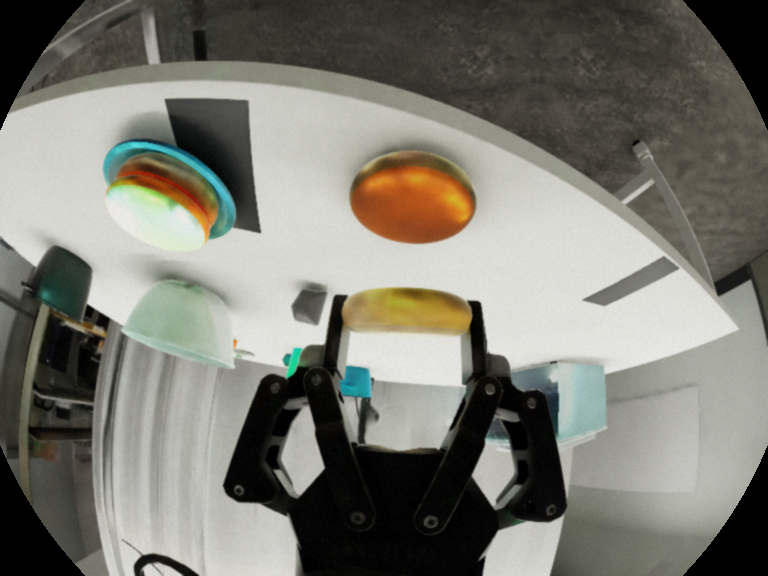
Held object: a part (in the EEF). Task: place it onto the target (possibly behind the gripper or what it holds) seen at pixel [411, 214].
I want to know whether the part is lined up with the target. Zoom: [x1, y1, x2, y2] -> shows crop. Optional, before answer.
[250, 90, 530, 370]
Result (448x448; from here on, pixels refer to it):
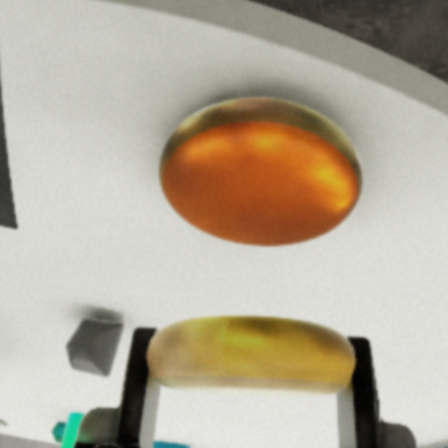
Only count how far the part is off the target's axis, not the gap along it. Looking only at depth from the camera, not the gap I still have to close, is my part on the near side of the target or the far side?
It's on the far side.
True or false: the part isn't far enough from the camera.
False
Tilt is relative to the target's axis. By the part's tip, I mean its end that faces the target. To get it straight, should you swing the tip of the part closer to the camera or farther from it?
farther
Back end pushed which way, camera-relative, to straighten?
Toward the camera.
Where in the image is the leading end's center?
(254, 331)
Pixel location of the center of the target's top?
(258, 199)
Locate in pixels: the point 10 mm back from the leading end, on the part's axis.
(253, 363)
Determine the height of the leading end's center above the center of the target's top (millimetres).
38
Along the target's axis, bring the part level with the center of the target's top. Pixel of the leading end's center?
(258, 230)
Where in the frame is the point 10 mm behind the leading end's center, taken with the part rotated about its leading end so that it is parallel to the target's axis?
(253, 361)
